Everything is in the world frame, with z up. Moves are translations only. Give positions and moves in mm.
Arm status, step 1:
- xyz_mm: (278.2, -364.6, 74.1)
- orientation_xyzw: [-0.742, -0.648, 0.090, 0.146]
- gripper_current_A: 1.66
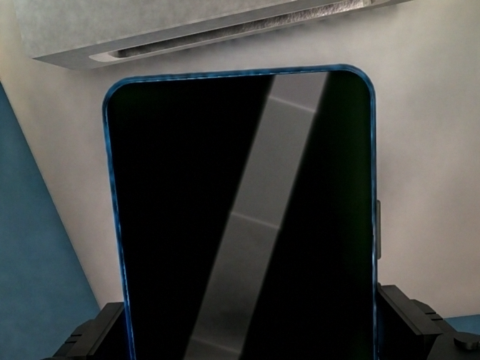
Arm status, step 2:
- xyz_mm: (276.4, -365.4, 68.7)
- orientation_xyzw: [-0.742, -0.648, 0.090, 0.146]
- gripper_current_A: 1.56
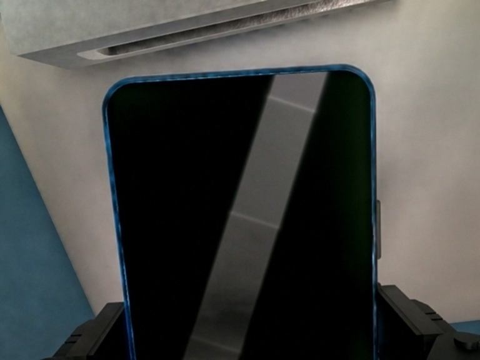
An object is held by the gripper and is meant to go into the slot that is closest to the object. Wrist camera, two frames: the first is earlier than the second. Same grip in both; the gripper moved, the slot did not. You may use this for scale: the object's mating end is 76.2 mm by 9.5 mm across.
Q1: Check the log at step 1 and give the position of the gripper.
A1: (278.2, -364.6, 74.1)
